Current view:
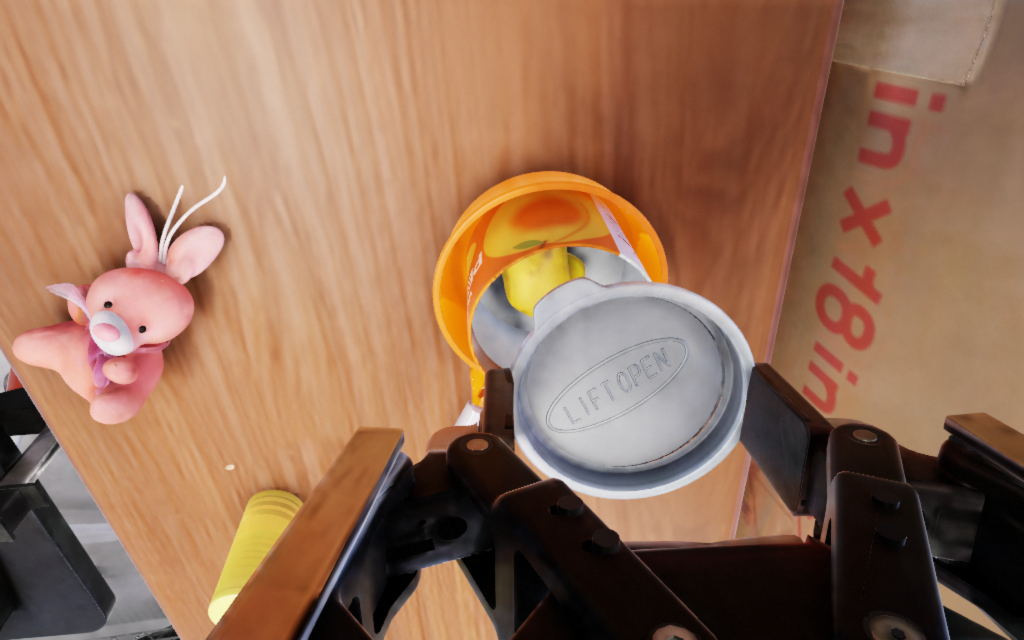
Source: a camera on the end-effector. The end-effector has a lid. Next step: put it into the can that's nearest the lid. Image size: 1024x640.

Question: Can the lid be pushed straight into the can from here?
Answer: No. Tilt the lid's back end 9° further from the camera, pivoting on its leading end. Move the lid 12.0 mm to the left and 0.7 mm further from the camera. Then slide it straight in.
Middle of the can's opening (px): (565, 331)
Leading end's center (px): (624, 383)
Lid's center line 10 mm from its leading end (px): (631, 402)
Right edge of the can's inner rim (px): (656, 302)
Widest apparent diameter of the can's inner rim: 188 px
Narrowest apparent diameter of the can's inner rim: 153 px
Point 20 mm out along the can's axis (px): (575, 367)
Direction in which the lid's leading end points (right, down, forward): [-0.01, -0.40, 0.92]
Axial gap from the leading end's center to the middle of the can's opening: 34.8 mm
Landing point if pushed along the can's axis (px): (599, 318)
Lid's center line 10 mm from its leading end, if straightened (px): (632, 407)
